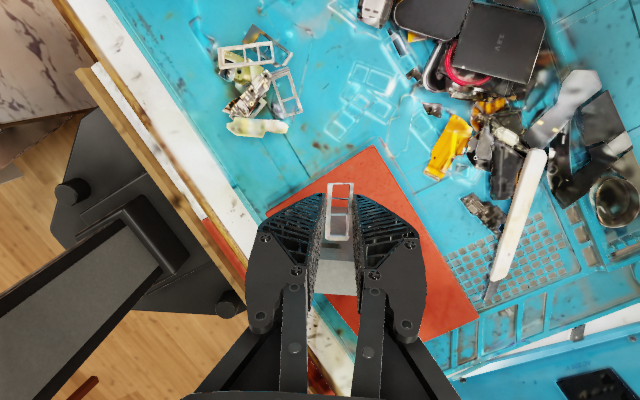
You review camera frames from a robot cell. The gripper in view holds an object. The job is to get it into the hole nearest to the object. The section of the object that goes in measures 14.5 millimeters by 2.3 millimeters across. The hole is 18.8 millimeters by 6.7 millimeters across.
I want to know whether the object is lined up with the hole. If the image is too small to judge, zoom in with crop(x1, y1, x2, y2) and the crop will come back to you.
crop(260, 140, 390, 270)
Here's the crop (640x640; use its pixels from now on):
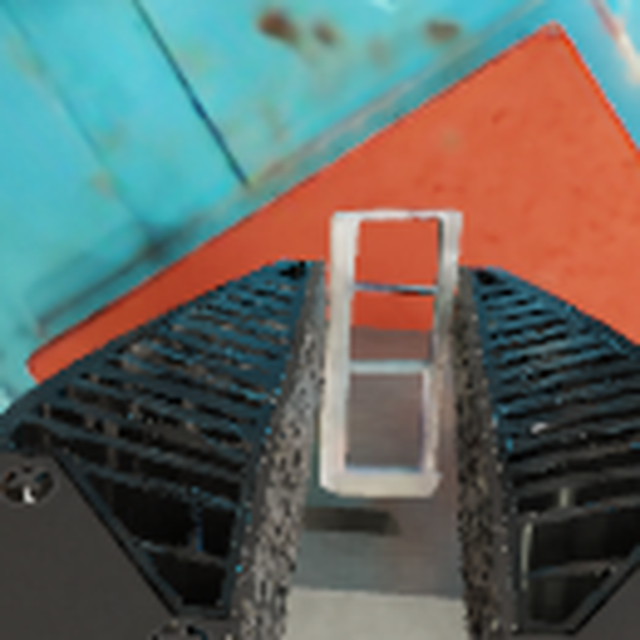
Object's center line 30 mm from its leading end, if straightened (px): (398, 257)
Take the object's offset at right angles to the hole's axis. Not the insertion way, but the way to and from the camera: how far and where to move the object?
5.7 mm farther from the camera
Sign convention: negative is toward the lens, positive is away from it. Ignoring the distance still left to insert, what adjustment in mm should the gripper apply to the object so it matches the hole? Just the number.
5.7
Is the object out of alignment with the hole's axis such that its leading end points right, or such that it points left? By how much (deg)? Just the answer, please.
Right, 1°
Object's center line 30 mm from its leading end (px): (393, 263)
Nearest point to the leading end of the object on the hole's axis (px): (329, 466)
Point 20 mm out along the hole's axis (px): (337, 371)
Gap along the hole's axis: 7.2 mm
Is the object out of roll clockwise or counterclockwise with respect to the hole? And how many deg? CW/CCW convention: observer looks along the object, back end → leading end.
Counterclockwise, 3°
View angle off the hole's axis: 62°
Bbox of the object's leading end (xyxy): [321, 485, 434, 498]
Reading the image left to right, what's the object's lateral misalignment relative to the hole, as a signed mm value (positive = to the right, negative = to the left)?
+6.0 mm
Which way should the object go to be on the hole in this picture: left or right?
left
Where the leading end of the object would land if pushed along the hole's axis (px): (372, 544)
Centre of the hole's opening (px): (325, 518)
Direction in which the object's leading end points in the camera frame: [-0.04, 0.91, 0.41]
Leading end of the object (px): (376, 492)
